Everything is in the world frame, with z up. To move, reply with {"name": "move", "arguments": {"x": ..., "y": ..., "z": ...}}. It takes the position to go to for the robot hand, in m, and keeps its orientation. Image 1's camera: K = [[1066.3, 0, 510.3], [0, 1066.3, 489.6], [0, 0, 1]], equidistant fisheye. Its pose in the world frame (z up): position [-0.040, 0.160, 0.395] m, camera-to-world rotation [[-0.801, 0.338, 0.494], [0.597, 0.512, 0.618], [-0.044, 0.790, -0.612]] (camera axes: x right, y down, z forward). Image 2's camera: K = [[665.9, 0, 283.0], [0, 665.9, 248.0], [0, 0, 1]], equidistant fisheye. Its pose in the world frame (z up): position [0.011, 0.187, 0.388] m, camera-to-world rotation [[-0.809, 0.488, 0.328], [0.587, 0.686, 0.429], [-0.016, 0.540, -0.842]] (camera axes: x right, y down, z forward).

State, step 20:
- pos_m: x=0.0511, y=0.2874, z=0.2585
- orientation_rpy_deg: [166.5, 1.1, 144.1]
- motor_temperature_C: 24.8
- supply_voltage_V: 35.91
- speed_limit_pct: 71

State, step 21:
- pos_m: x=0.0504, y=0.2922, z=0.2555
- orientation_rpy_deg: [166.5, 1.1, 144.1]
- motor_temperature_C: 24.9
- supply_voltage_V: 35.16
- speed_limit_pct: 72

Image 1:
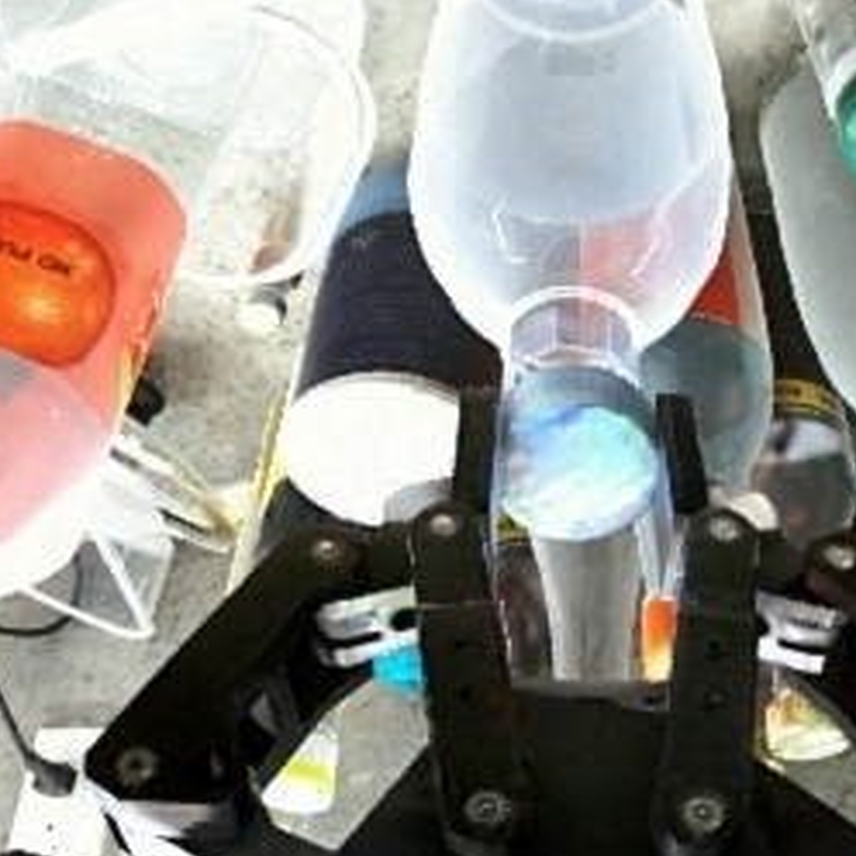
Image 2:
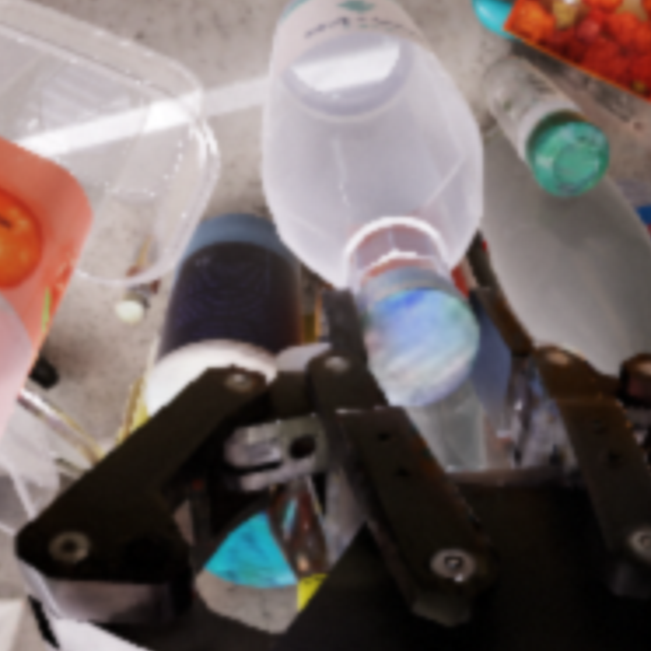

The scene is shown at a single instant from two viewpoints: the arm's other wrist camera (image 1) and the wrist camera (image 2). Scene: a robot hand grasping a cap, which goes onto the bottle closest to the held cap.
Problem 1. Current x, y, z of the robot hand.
x=0.0504, y=0.2922, z=0.2555
